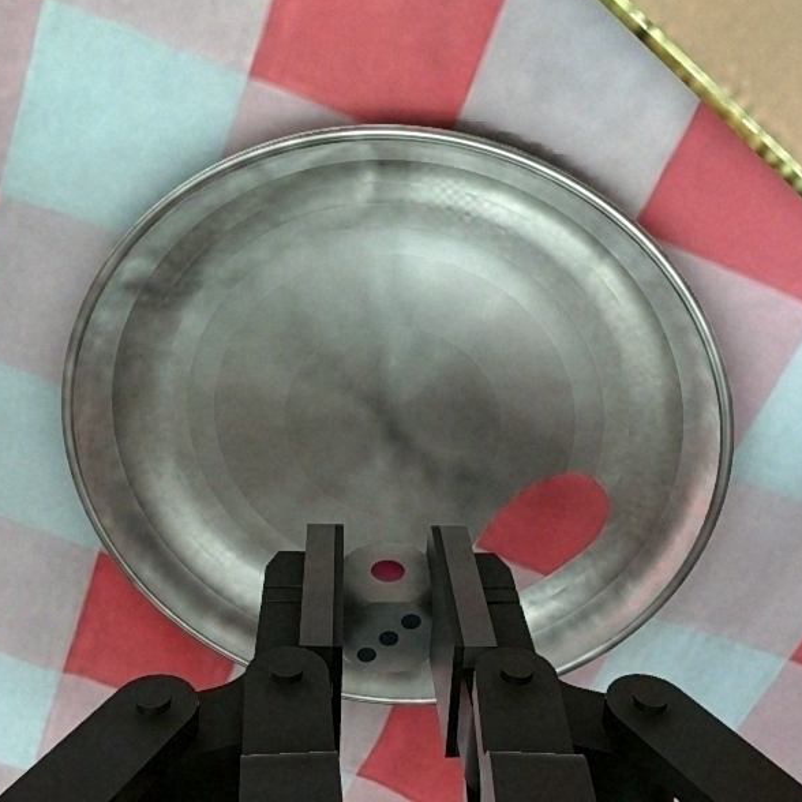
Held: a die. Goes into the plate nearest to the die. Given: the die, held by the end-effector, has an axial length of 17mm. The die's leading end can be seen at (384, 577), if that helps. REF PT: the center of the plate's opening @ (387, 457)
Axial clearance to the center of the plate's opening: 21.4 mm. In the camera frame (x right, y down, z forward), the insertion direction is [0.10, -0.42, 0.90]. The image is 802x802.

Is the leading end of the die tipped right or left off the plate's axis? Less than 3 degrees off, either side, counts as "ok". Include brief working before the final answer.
Leading end at (384, 577)
10 mm back along its center line: (387, 612)
If it were straight, that would be at (379, 609)
The difference has a component of 7.5 px right
At about 5.39 px/mm, that's 7.5 / 5.39 = 1.4 mm
Its back end leans asin(1.4 / 10) = 8° that way, so its leading end points left
Final answer: left
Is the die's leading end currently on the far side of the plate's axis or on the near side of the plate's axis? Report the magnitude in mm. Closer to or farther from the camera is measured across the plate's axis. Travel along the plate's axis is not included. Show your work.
Leading end at (384, 577), plate at (387, 457)
Gap along the axis ≈ 21.4 mm
Pushed straight in, it lands at (394, 516)
Its miss has a component of 56.6 px to the far side
Scale that way ≈ 4.05 px/mm
Offset = 56.6 / 4.05 = 14.0 mm
Final answer: 14.0 mm to the far side
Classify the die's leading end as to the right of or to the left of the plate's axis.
right
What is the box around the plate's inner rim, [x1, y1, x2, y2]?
[77, 141, 714, 697]
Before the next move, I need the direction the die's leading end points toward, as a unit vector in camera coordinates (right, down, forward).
[-0.04, -0.47, 0.88]
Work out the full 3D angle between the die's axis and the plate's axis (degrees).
8
